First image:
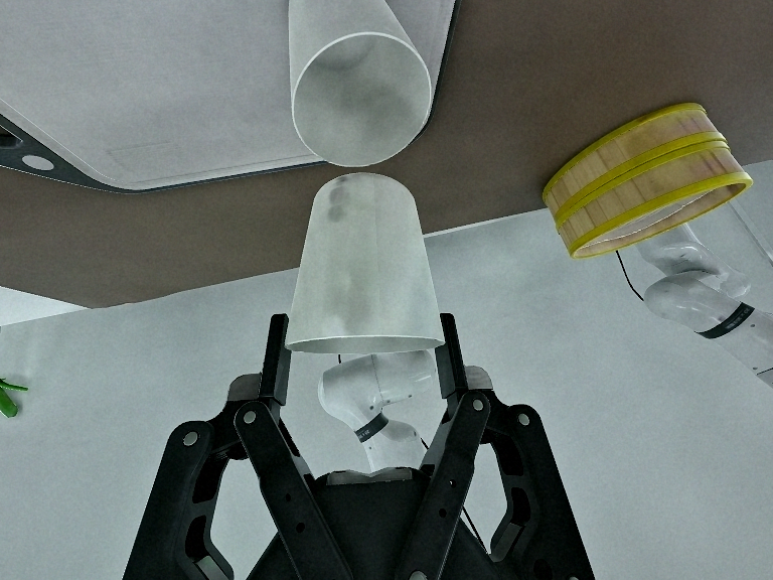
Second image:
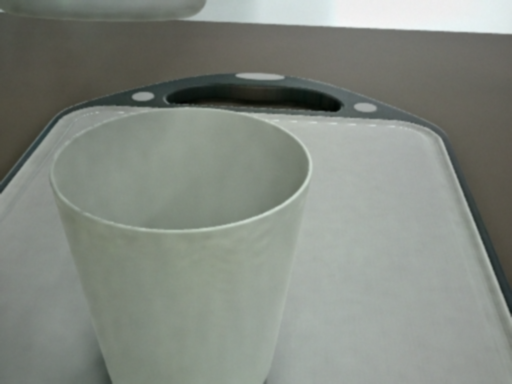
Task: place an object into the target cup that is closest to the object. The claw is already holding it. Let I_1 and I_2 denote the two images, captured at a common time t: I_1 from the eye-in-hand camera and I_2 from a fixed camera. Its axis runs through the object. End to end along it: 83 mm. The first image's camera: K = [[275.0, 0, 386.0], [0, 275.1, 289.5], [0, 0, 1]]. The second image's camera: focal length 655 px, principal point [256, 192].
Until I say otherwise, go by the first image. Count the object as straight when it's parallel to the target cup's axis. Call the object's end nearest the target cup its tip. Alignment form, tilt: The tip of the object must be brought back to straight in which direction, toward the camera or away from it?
The tip must be brought back 3° toward the camera.
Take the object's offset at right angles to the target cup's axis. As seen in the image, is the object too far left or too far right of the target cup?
Too far left
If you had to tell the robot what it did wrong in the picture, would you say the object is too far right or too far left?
I'd say it's too far left.
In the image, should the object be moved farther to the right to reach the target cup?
Yes
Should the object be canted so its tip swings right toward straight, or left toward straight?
Left
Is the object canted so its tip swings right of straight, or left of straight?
Right
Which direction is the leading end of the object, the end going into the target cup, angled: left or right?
right
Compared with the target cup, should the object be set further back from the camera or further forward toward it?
Further forward
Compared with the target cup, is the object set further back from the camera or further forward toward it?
Further back
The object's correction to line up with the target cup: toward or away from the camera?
Toward
